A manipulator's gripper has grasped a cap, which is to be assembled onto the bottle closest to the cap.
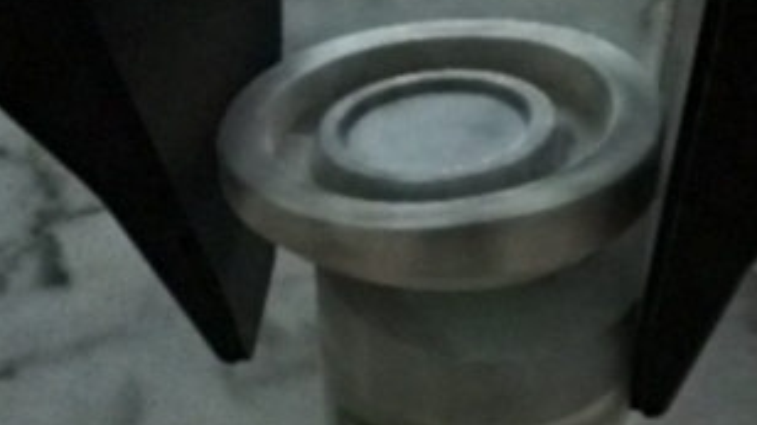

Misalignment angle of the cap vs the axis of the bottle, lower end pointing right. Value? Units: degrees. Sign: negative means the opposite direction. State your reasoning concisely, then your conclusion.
Lower end at [439, 185]
10 mm back along its center line: [441, 74]
If it were straight, that would be at [442, 92]
The difference has a component of 2.3 px left
At about 13.31 px/mm, that's 2.3 / 13.31 = 0.2 mm
Its rear end leans asin(0.2 / 10) = 1° that way, so its lower end points right
So: 1
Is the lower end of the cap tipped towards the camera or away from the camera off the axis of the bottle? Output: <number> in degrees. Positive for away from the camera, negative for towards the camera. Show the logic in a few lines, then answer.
Lower end at [439, 185]
10 mm back along its center line: [441, 74]
If it were straight, that would be at [442, 92]
The difference has a component of 19.6 px away from the camera
At about 9.02 px/mm, that's 19.6 / 9.02 = 2.2 mm
Its rear end leans asin(2.2 / 10) = 13° that way, so its lower end points towards the camera
So: -13
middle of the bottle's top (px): [484, 227]
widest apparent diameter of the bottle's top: 348 px
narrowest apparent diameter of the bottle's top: 252 px
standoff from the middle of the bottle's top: 5.0 mm
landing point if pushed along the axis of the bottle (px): [438, 228]
